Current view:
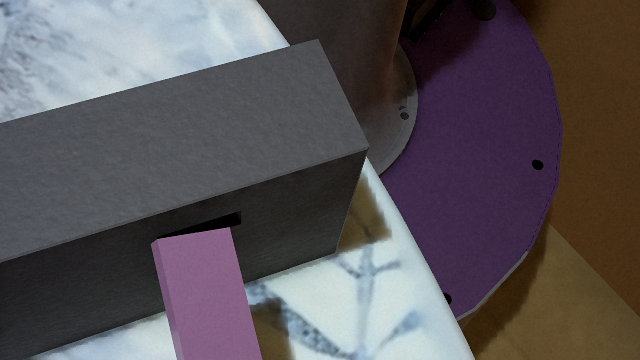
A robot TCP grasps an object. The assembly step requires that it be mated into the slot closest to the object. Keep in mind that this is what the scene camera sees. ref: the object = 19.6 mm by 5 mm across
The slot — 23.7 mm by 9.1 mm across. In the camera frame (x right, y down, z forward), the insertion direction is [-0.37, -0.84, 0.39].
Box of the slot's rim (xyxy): [156, 210, 241, 250]
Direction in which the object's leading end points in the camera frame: [-0.26, -0.94, 0.20]
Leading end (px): (190, 235)

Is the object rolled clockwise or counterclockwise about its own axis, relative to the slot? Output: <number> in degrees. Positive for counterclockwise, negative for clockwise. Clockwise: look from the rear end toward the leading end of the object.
-19
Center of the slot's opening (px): (200, 230)
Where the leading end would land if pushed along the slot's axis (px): (182, 213)
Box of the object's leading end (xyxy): [150, 227, 229, 244]
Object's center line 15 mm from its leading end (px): (204, 293)

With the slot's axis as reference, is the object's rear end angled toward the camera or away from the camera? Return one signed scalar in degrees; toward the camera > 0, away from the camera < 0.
-12

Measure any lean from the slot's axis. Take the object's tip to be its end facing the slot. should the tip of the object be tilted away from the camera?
yes

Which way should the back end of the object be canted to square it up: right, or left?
It should be canted right.
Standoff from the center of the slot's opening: 6.6 mm

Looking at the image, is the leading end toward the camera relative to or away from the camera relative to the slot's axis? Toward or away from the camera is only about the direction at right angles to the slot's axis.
Toward

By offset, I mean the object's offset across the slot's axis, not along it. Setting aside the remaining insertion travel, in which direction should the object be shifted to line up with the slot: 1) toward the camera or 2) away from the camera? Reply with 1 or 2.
2
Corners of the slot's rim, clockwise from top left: (156, 237), (241, 210), (241, 223), (159, 250)
